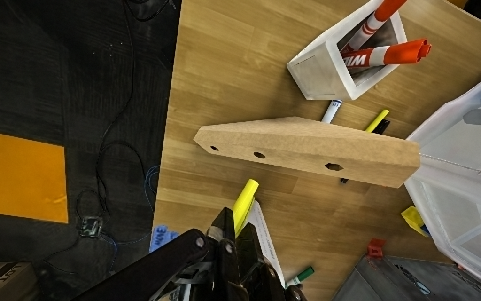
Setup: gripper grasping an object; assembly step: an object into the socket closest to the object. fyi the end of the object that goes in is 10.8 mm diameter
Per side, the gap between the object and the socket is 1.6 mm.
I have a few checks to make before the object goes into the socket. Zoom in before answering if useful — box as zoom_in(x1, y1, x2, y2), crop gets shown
zoom_in(210, 120, 310, 220)
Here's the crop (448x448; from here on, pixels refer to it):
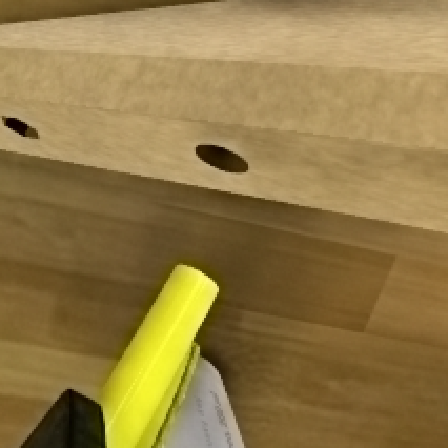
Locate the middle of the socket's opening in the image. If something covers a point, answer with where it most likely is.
(221, 159)
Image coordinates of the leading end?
(197, 277)
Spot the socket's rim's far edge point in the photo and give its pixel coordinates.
(218, 169)
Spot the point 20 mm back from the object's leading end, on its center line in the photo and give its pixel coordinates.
(152, 359)
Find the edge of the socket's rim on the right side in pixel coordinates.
(248, 169)
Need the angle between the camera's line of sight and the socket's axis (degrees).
68°
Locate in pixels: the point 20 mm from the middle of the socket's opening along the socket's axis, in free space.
(193, 232)
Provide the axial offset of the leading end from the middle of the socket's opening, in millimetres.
31.0 mm
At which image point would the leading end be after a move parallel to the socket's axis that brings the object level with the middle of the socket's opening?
(243, 156)
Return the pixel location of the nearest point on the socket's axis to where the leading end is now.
(176, 275)
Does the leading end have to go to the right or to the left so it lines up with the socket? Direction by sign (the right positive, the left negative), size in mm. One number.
-4.6
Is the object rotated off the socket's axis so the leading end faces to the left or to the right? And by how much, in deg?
right, 8°
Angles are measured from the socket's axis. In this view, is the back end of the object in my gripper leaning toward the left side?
Yes
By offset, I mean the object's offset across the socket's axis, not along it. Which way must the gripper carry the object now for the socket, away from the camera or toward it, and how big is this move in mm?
Away from the camera, 6.2 mm.
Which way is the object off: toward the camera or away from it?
Toward the camera, 6.2 mm.
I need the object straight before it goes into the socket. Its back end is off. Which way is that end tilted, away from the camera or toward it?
Toward the camera.
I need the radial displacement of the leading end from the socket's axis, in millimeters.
7.7 mm
